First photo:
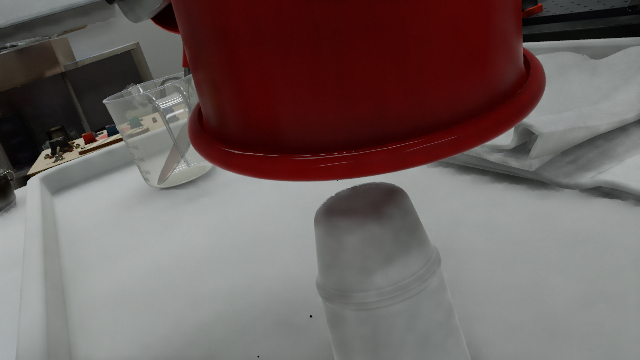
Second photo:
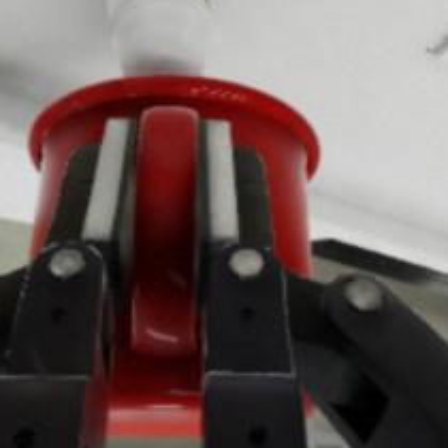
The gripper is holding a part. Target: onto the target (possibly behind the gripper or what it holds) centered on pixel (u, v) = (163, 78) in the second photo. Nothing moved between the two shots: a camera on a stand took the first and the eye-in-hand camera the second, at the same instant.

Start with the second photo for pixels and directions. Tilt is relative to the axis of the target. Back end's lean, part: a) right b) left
b
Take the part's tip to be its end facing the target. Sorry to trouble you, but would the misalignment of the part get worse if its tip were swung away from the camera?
No
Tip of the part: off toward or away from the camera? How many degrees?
Toward, 9.6°
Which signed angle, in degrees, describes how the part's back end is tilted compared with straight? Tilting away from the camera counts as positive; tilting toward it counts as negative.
+9.6°
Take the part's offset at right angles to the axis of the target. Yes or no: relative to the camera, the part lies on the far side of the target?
Yes
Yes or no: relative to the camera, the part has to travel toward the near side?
Yes
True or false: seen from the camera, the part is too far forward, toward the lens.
False
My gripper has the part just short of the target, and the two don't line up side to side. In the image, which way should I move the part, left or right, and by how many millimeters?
Left, 3.2 mm
